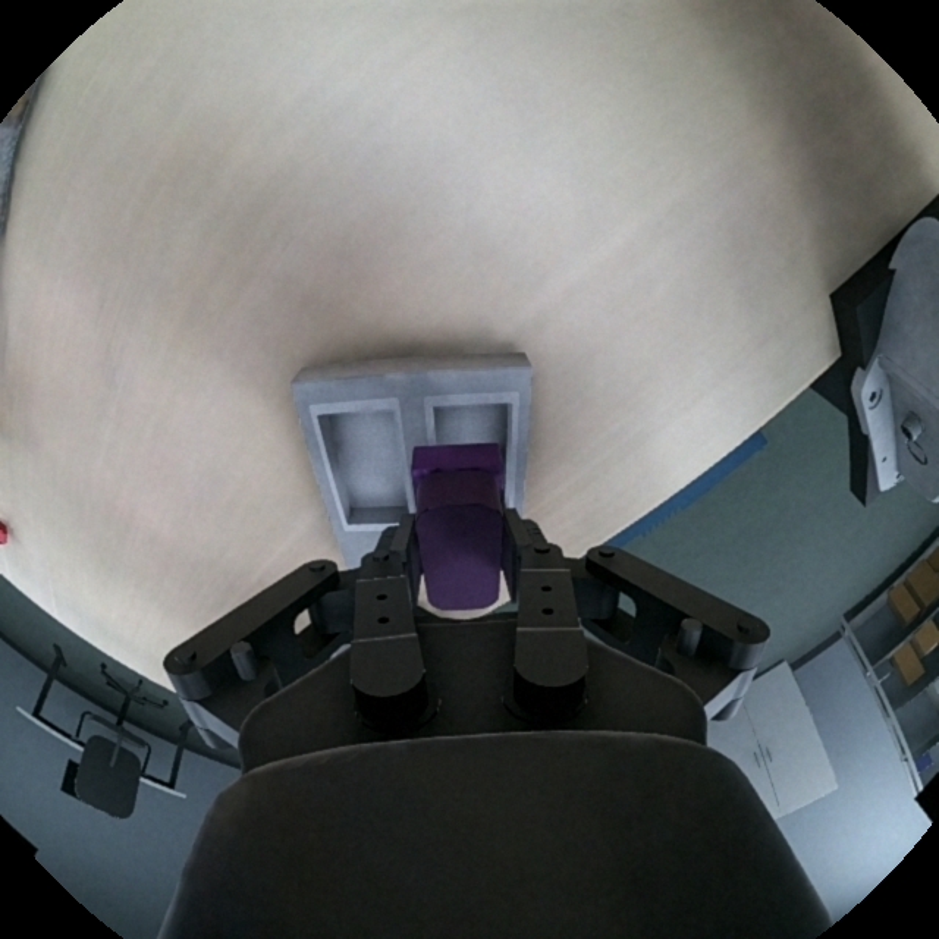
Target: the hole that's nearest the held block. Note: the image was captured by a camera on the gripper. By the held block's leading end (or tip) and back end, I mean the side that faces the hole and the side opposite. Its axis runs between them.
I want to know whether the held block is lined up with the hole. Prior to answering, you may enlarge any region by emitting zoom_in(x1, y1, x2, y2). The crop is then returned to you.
zoom_in(280, 390, 550, 660)
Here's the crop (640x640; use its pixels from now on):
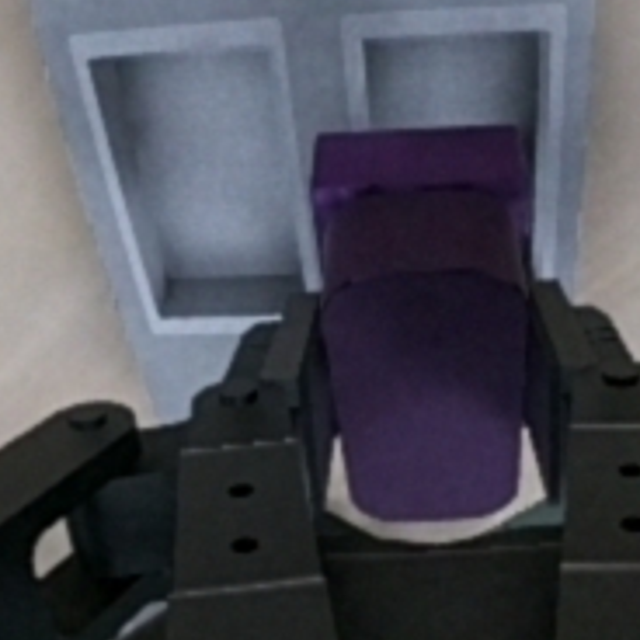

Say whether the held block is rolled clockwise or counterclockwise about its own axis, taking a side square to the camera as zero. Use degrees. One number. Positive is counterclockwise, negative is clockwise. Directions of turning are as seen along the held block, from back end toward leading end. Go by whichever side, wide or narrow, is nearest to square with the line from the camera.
0

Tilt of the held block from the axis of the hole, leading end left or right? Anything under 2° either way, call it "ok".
ok

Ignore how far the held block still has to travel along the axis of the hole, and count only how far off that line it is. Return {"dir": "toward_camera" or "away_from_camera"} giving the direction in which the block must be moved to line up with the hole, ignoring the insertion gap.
{"dir": "toward_camera"}

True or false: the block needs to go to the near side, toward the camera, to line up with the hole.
True

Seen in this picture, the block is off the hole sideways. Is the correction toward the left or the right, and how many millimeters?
Toward the right, 7.6 mm

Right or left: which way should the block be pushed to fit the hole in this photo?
It should be pushed to the right.

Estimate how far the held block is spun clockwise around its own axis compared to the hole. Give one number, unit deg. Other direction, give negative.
1
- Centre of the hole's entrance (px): (458, 184)
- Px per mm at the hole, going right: 5.2
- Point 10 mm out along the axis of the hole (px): (461, 216)
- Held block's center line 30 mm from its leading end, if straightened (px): (428, 405)
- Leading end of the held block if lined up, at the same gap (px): (465, 261)
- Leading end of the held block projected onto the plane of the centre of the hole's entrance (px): (419, 197)
